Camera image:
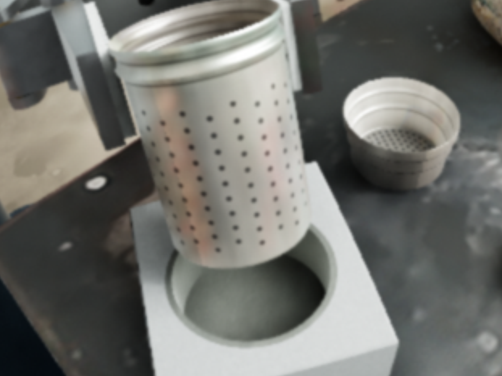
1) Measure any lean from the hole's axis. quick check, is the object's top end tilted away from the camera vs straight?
yes
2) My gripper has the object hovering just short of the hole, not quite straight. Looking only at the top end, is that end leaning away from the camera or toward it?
Away from the camera.
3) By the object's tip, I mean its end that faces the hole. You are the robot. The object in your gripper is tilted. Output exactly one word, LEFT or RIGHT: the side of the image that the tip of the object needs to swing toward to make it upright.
LEFT
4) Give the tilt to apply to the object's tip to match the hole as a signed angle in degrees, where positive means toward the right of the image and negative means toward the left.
-3°
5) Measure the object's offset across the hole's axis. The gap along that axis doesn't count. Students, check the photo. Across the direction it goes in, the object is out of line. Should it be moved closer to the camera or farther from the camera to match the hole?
Closer
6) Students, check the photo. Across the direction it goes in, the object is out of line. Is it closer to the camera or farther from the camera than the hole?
Farther
